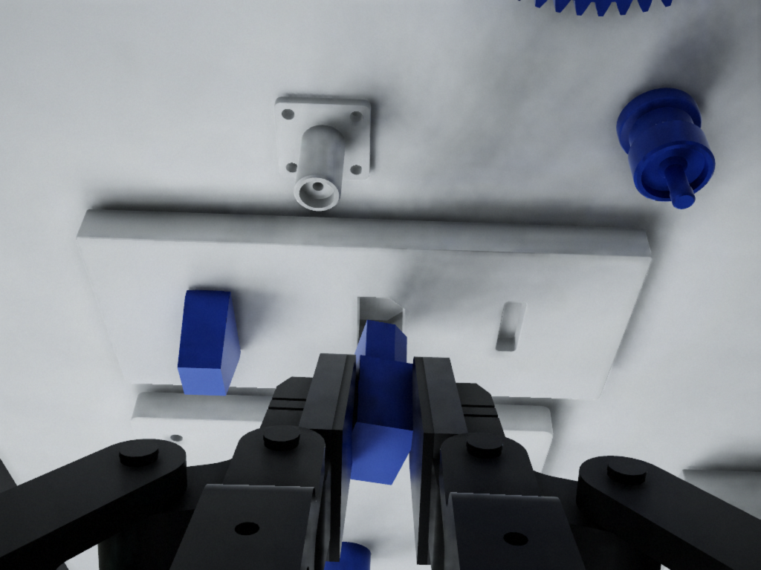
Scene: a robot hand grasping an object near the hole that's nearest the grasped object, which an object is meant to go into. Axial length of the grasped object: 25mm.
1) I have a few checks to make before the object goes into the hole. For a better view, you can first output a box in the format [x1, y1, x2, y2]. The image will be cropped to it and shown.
[250, 190, 580, 520]
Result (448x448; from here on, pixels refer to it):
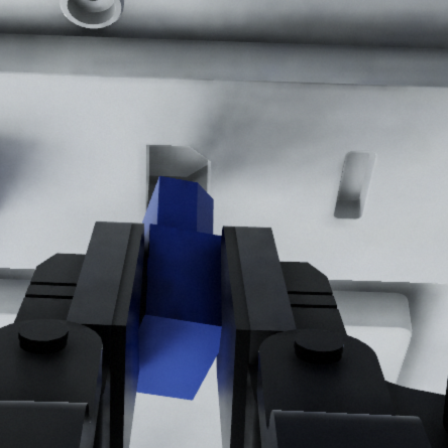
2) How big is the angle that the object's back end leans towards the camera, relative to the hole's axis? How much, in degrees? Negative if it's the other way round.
-1
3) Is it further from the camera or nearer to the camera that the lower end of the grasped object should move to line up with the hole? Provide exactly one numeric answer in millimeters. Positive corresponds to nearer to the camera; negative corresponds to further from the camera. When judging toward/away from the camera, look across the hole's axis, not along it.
-4.0
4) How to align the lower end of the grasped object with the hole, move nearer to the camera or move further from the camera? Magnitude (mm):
further, 4.0 mm
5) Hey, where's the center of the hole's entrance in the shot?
[177, 184]
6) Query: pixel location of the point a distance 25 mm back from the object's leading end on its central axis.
[170, 357]
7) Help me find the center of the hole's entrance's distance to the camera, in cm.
18.2 cm
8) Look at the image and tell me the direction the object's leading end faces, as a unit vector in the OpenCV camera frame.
[0.03, -0.74, 0.67]
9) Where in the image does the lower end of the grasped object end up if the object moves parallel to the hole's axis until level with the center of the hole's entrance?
[177, 168]
